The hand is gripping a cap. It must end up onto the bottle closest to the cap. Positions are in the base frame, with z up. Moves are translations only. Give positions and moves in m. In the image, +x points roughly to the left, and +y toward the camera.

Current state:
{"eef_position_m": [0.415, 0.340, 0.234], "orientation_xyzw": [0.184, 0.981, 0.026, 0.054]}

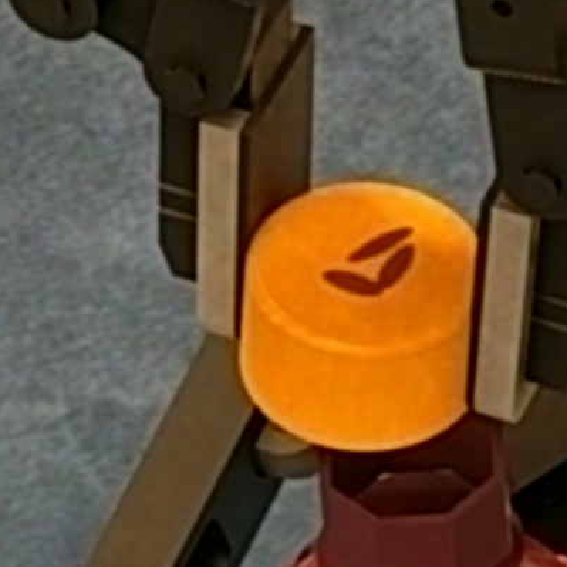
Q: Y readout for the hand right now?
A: 0.340 m

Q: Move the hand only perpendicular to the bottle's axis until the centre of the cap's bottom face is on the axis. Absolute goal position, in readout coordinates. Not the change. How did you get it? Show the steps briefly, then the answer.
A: Now at [0.415, 0.340, 0.234]
Move by [-0.005, 0.005, 0.000]
x: 0.415 - 0.005 = 0.410
y: 0.340 + 0.005 = 0.345
z: 0.234 + 0.000 = 0.234
=> [0.410, 0.345, 0.234]

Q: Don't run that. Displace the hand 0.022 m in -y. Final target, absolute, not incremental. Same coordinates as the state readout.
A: [0.415, 0.318, 0.234]
